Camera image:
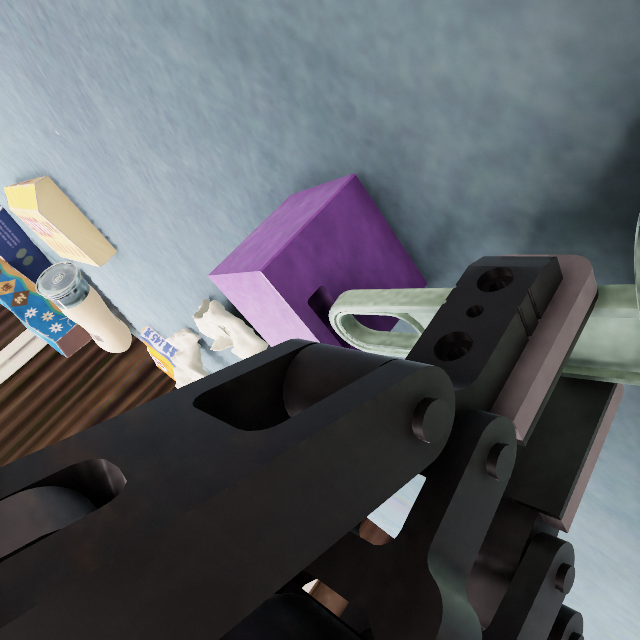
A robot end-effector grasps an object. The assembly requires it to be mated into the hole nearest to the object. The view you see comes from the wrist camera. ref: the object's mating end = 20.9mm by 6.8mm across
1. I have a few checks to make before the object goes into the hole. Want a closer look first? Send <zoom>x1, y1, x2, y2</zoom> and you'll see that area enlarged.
<zoom>270, 220, 450, 400</zoom>
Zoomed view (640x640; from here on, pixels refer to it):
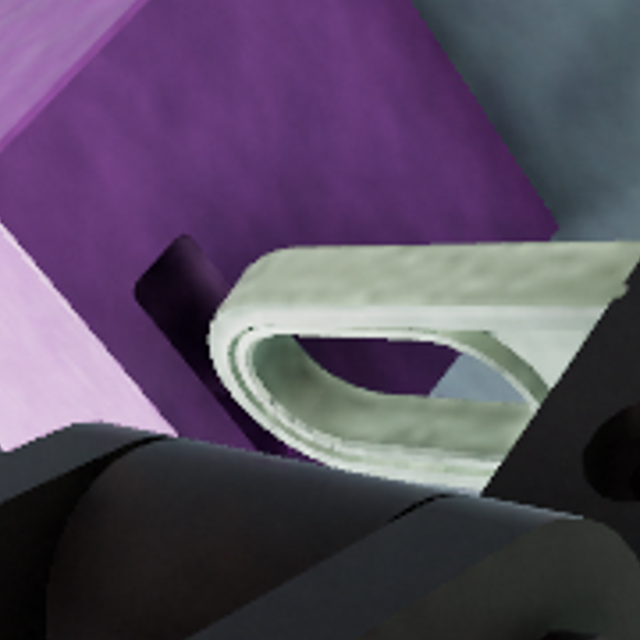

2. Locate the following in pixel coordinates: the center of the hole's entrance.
[231, 353]

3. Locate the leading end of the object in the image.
[241, 359]

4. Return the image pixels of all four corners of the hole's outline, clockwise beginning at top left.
[184, 227], [326, 410], [275, 473], [128, 291]

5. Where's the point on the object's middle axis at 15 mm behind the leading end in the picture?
[385, 367]

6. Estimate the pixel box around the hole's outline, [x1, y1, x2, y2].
[128, 227, 326, 473]

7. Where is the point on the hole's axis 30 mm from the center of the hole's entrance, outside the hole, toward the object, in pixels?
[479, 370]

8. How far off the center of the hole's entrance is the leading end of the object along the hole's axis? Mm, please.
1 mm

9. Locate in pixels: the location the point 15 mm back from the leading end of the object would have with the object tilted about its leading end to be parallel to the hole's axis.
[356, 368]

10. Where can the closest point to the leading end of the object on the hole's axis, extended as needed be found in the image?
[241, 353]

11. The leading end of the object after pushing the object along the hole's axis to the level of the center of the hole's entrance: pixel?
[232, 358]

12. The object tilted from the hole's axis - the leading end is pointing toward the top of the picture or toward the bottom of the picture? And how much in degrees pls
down, 1°

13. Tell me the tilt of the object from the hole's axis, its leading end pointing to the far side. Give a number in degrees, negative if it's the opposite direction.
-12

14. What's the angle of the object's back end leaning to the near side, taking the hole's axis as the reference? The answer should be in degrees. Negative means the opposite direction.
-12

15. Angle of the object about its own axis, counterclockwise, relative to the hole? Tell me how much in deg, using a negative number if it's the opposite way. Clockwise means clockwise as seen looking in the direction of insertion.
1
